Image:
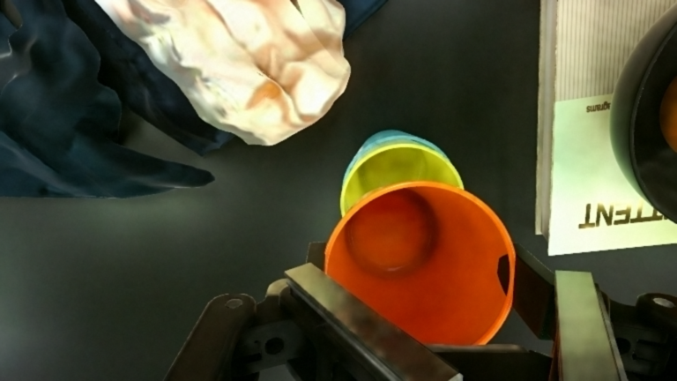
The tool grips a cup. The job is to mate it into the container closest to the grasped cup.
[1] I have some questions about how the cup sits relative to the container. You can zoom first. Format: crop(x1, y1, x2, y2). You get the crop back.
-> crop(200, 11, 570, 381)
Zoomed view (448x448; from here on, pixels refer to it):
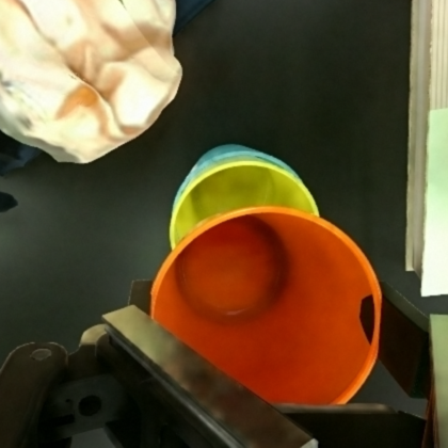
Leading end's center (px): (230, 266)
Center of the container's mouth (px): (244, 234)
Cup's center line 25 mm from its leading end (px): (237, 279)
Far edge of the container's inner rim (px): (258, 296)
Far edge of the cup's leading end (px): (242, 314)
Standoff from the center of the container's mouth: 10.6 mm
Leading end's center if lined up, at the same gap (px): (246, 242)
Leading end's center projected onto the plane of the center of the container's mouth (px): (228, 258)
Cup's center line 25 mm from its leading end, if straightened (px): (234, 290)
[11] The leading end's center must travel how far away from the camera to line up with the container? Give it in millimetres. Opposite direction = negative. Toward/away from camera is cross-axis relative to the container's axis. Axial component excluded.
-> -11.1
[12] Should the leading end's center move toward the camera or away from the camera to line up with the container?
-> Toward
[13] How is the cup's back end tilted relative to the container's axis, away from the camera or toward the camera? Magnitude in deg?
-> 11.4° toward
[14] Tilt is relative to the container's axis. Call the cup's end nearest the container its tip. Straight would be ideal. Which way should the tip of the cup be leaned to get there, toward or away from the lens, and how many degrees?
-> Toward the lens, 11.4°
